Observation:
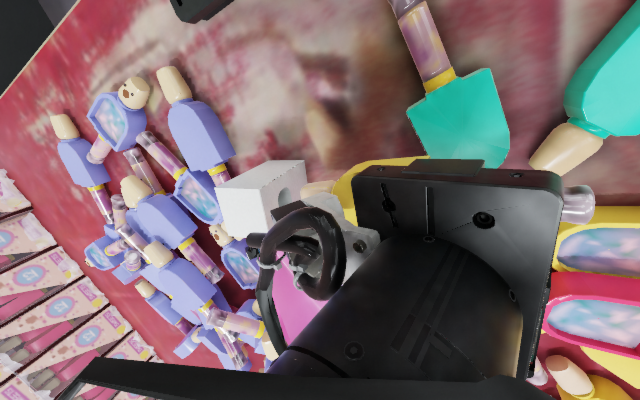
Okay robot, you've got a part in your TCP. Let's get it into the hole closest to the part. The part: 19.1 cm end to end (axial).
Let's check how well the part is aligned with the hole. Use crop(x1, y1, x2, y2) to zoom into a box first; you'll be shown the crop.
crop(250, 130, 370, 250)
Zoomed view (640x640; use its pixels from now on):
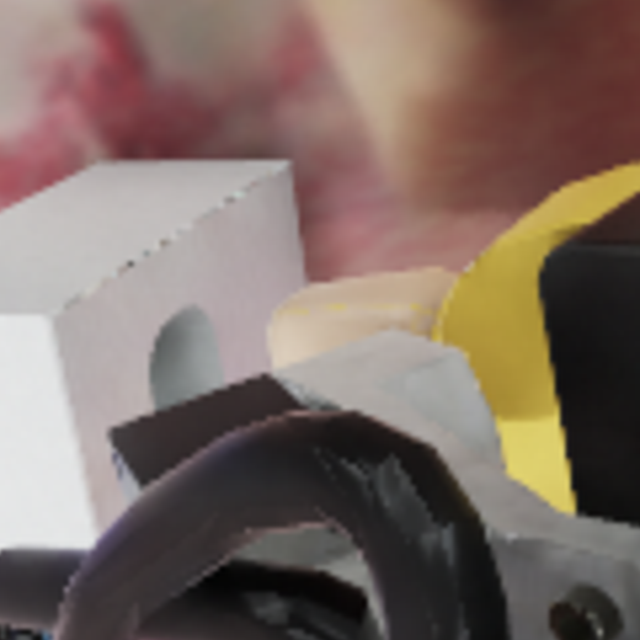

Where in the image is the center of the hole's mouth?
(189, 386)

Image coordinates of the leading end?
(295, 346)

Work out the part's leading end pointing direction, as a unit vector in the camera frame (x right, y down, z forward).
[-0.83, -0.04, 0.56]

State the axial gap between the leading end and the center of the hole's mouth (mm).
18 mm

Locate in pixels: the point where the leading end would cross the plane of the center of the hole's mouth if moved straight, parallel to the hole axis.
(209, 342)

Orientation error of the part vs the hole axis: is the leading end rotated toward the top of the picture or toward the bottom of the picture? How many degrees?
0 degrees

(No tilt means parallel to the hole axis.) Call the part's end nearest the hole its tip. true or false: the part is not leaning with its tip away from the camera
false

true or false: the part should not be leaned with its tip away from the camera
true

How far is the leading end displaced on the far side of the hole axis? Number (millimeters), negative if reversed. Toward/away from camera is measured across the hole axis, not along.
+7

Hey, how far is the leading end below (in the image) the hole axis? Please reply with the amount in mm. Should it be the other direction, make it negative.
-8

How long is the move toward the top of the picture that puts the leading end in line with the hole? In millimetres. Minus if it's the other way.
-8
